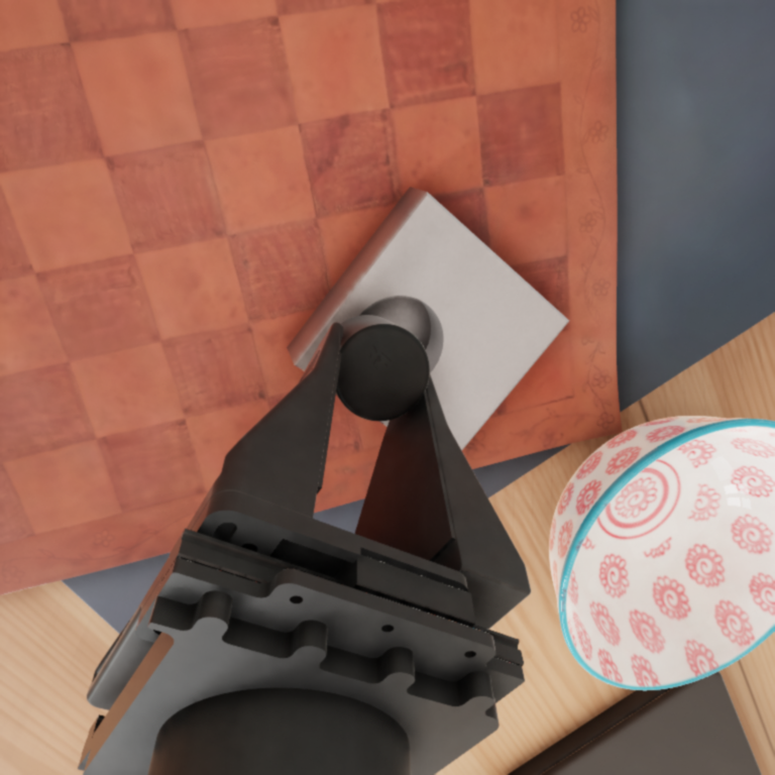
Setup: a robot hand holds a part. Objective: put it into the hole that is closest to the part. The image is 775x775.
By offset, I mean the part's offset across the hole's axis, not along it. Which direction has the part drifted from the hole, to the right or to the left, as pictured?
It has drifted to the left.

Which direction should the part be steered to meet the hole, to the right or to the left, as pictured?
It should be steered to the right.

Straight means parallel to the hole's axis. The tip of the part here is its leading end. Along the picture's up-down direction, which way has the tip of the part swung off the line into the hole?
Downward

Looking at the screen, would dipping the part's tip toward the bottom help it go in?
No

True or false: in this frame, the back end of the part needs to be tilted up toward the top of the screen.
False

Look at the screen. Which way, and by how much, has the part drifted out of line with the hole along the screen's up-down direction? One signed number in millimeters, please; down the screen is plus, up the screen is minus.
+2 mm

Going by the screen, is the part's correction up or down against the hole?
The correction is up on the screen.

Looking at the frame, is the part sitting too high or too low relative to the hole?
Too low
